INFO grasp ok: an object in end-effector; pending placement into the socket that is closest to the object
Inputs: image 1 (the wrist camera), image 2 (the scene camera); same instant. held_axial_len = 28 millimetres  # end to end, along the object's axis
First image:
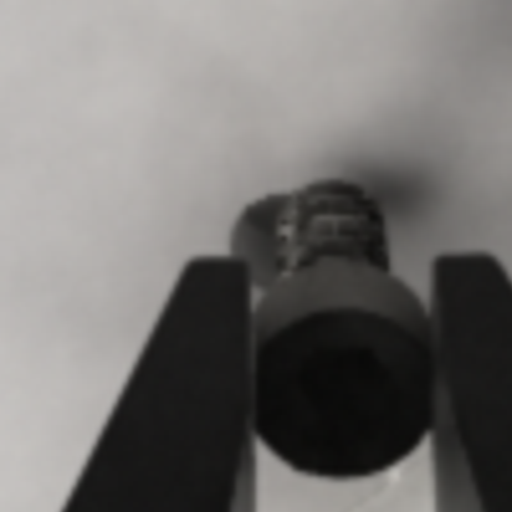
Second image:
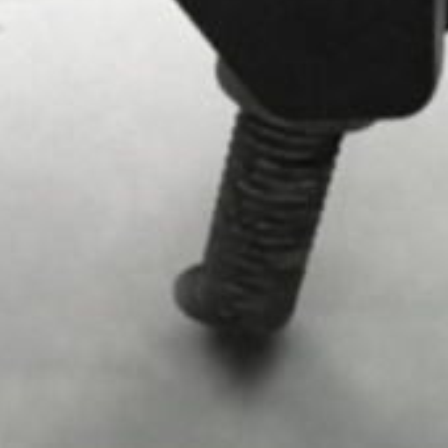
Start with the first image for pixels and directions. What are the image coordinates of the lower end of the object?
x=329, y=226
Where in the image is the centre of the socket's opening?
x=290, y=244
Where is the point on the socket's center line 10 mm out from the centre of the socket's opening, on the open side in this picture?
x=294, y=311
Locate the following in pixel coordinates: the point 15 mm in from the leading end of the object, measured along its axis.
x=336, y=310
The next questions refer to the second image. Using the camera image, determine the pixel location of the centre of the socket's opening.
x=224, y=293
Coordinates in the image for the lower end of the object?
x=243, y=303
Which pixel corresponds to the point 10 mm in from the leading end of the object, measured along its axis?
x=269, y=204
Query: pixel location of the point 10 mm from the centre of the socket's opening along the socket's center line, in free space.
x=234, y=195
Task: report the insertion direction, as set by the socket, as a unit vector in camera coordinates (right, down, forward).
[-0.04, 0.92, 0.39]
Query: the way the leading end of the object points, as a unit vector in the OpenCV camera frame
[-0.15, 0.90, 0.42]
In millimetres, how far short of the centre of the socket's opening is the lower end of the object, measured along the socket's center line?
2.0 mm
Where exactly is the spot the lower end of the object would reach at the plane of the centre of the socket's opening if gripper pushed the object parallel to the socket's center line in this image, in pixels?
x=241, y=322
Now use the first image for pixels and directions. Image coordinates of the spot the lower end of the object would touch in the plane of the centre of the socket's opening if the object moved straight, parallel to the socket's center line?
x=328, y=214
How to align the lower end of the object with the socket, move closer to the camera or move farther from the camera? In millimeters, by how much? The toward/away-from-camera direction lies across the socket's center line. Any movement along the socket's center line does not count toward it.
2.3 mm farther
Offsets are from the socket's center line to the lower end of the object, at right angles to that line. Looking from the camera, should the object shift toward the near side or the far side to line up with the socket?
Far side
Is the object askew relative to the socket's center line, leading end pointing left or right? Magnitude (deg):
1° right
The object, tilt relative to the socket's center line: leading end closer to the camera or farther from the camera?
Farther
